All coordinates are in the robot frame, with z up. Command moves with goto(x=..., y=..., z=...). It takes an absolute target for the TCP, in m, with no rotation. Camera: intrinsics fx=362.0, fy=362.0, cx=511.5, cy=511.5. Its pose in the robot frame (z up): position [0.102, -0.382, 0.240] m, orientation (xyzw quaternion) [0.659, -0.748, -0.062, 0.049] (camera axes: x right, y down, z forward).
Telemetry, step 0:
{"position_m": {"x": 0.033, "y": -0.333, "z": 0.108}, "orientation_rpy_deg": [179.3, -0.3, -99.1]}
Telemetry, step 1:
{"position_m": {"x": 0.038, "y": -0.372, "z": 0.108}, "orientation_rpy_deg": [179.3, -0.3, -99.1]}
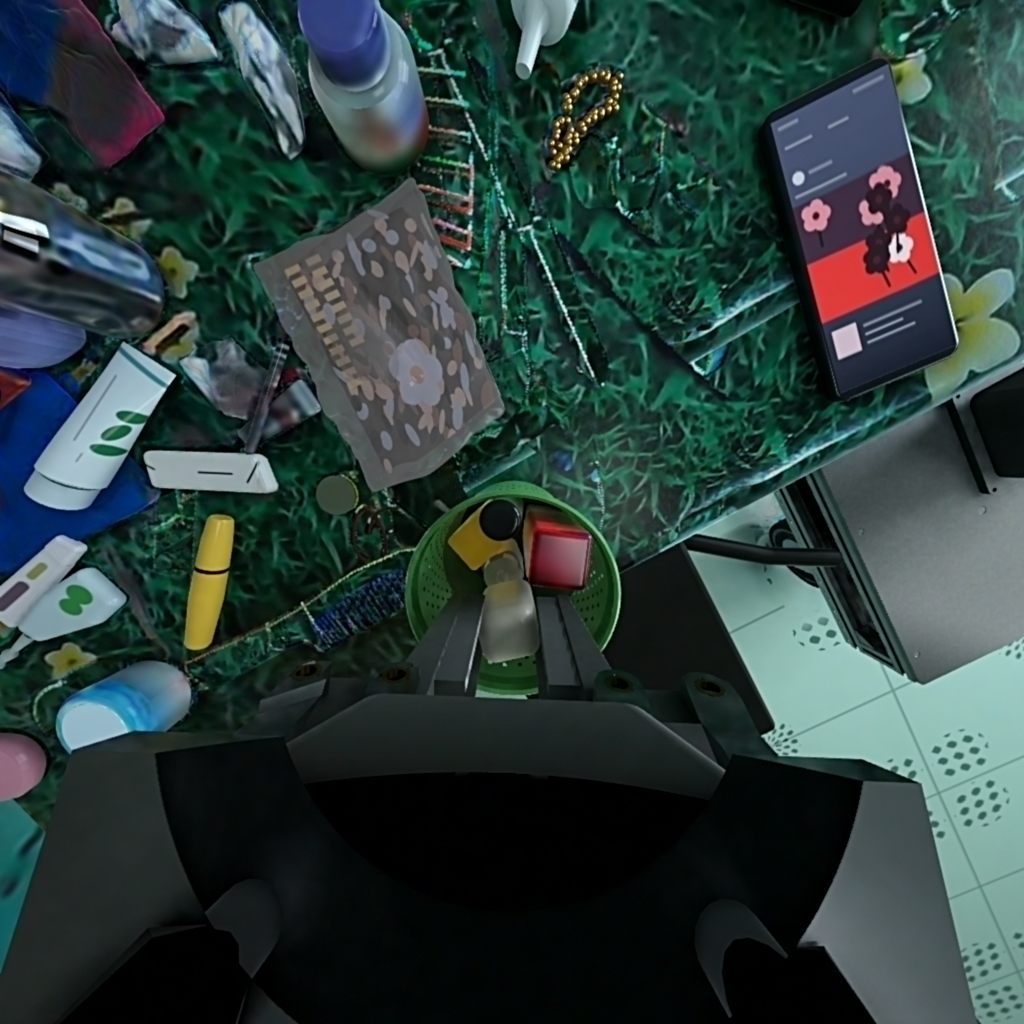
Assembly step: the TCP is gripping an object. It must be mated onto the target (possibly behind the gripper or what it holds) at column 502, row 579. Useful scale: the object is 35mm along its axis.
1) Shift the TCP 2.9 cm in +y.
goto(x=0.038, y=-0.343, z=0.108)
